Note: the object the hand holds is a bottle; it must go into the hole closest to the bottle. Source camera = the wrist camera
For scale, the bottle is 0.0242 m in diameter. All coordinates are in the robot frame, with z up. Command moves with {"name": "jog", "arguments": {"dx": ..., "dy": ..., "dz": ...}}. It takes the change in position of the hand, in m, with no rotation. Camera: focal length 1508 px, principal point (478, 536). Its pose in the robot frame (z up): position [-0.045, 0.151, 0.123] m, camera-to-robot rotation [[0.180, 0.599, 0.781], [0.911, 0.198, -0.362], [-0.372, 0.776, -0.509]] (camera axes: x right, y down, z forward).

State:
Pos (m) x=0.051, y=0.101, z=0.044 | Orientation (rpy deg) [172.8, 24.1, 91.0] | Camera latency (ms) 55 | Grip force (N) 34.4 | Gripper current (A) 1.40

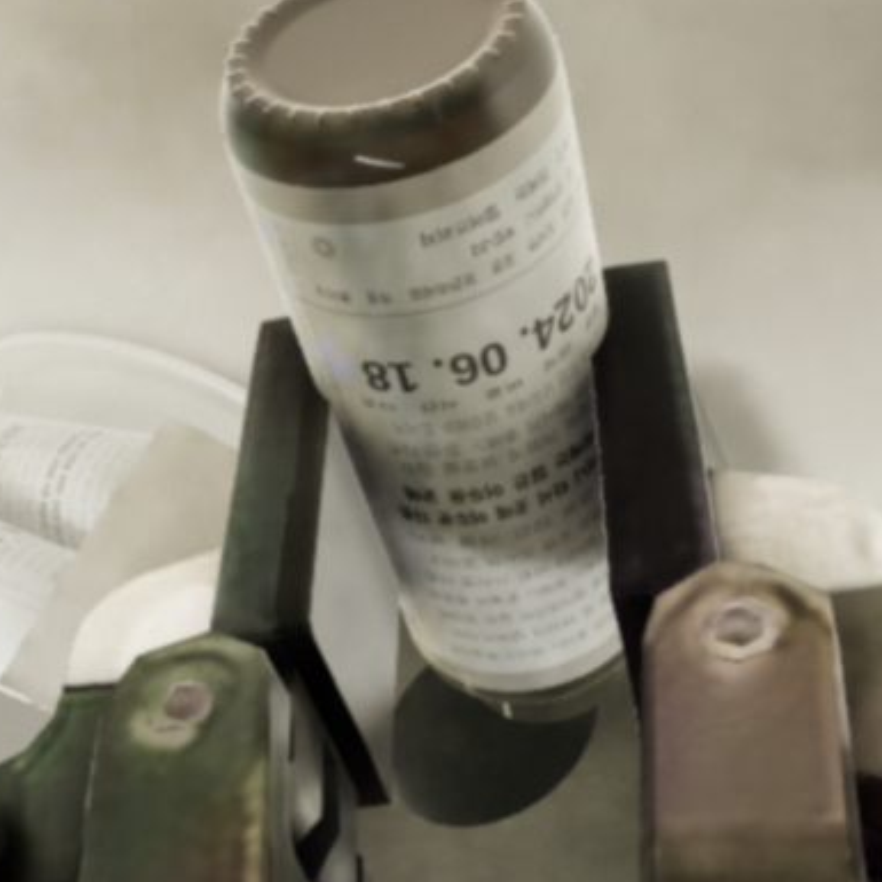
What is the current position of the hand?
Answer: x=0.051, y=0.101, z=0.044
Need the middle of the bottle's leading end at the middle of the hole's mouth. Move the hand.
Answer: {"name": "jog", "arguments": {"dx": 0.014, "dy": -0.009, "dz": 0.002}}
